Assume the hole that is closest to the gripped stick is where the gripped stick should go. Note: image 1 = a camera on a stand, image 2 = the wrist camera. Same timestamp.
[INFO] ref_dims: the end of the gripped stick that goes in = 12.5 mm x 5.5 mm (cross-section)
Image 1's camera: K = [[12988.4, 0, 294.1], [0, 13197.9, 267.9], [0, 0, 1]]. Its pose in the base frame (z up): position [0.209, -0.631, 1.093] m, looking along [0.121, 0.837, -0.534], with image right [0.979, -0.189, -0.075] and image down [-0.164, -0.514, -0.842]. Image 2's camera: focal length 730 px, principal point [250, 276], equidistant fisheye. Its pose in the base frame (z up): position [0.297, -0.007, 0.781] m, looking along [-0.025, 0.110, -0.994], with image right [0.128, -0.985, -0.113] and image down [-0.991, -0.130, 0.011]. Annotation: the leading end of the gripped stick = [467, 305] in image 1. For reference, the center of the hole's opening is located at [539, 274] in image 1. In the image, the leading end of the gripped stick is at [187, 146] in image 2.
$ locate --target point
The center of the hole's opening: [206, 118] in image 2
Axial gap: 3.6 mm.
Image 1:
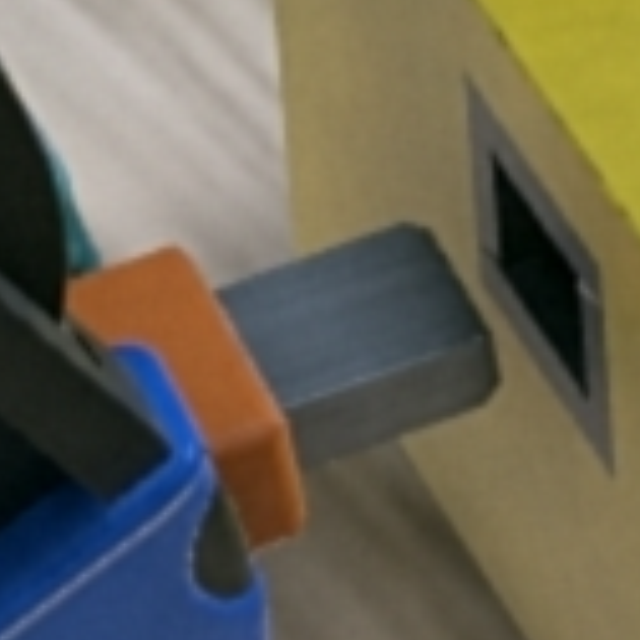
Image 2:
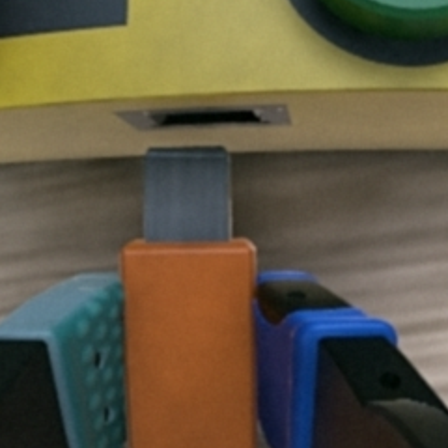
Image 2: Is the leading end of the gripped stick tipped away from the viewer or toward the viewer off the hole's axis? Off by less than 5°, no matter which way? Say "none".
Toward
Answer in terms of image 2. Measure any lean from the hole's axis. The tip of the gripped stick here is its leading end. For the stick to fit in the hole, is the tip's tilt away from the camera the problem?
No
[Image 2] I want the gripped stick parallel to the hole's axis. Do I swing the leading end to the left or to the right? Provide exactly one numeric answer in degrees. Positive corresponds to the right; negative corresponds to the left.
1
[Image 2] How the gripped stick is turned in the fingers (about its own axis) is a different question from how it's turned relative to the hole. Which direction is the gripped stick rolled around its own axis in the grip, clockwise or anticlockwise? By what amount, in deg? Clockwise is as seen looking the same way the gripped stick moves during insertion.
2° anticlockwise
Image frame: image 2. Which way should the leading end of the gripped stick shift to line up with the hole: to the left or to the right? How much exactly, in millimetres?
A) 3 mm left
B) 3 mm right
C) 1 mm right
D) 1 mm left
B
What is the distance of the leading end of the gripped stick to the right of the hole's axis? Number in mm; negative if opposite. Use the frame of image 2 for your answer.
-3
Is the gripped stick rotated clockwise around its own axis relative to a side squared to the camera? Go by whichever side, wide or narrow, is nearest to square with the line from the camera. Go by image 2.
No
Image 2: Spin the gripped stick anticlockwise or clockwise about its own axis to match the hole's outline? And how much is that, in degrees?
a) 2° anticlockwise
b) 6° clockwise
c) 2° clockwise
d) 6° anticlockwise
d
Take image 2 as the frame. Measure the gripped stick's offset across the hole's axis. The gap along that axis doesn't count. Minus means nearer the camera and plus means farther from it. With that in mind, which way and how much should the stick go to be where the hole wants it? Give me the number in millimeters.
-4 mm
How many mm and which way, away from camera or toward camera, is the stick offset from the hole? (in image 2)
4 mm away from the camera.
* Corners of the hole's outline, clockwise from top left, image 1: [493, 158], [577, 280], [585, 391], [502, 268]
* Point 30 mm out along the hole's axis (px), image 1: [62, 395]
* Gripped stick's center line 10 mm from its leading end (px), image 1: [311, 361]
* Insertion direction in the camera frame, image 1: [0.94, -0.23, 0.24]
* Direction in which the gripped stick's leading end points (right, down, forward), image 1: [0.93, -0.33, 0.16]
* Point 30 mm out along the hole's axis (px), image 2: [208, 327]
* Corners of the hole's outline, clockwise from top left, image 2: [150, 115], [254, 110], [259, 121], [162, 125]
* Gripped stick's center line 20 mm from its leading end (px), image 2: [189, 280]
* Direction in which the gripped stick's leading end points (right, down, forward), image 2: [-0.01, -0.99, -0.14]
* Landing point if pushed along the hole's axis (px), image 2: [187, 123]
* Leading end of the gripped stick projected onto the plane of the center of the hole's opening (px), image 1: [523, 290]
